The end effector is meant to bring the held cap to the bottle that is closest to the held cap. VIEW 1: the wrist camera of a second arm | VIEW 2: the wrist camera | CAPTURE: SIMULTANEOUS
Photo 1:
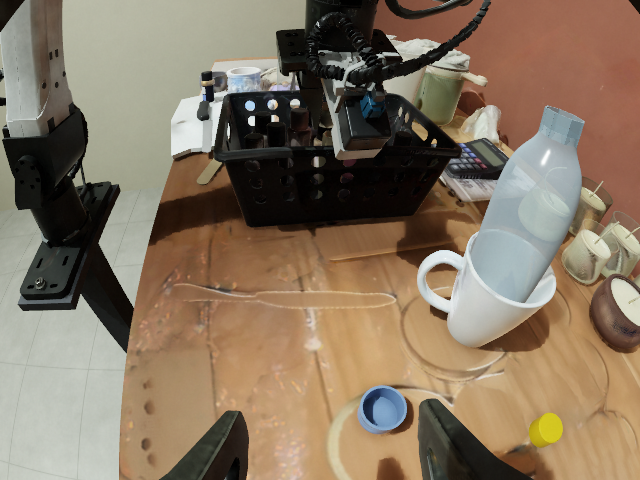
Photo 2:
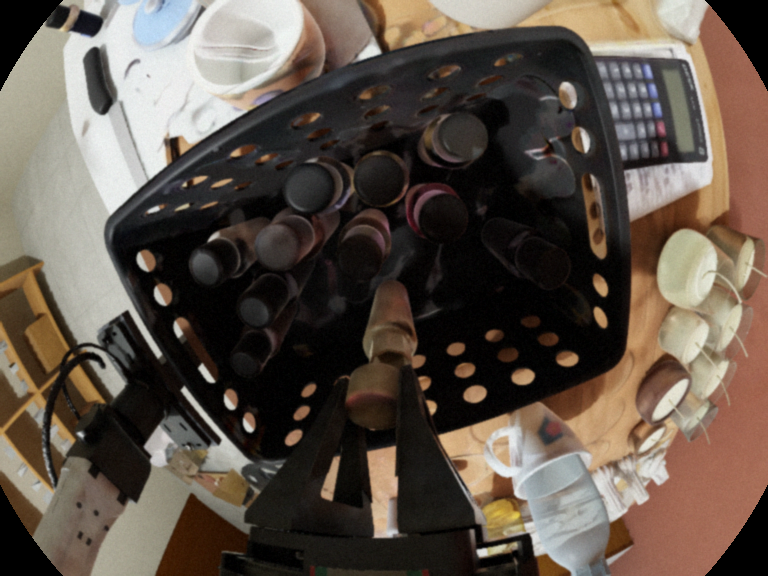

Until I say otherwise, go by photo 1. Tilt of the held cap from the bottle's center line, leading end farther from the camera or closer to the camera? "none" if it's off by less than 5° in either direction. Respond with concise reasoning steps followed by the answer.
If it were straight, the held cap would be seen about 68° from end-on
It's seen about 65° from end-on
Its rear end leans 68 - 65 = 3° closer to the camera, so its leading end points farther from the camera
Answer: none
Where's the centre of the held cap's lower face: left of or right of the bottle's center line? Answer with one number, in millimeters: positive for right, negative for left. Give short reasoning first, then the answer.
Leading end at (329, 123), bottle at (333, 134)
Gap along the axis ≈ 12.6 mm
Pushed straight on, it lands at (328, 133)
Its miss has a component of 5.1 px left
Scale that way ≈ 0.92 px/mm
Offset = 5.1 / 0.92 = 5.5 mm
Answer: -5.5
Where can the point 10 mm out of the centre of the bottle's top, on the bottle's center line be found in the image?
(334, 125)
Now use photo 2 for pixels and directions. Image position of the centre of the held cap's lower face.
(378, 382)
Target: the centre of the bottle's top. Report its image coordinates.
(390, 366)
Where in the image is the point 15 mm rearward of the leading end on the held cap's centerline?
(375, 405)
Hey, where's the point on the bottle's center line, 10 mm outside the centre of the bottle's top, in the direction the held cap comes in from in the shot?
(390, 379)
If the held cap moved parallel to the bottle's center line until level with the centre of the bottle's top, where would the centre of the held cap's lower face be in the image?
(379, 366)
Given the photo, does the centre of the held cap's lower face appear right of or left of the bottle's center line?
left
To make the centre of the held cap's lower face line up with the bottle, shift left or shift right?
right
